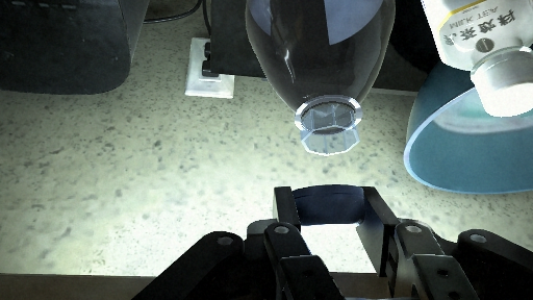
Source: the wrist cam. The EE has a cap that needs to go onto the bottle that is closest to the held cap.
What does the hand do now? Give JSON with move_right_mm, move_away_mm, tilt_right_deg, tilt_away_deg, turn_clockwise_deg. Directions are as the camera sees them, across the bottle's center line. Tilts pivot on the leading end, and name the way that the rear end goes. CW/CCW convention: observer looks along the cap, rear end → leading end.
{"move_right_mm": 4.4, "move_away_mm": -1.8, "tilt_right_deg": 0, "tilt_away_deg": -13, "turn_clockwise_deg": 0}
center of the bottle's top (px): (330, 141)
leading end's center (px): (325, 191)
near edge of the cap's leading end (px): (323, 184)
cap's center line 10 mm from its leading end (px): (326, 215)
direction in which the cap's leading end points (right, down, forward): [-0.03, -0.96, 0.29]
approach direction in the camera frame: [0.00, -0.86, 0.50]
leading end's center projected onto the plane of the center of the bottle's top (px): (321, 144)
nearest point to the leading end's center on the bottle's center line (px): (335, 189)
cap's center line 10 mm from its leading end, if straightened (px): (326, 213)
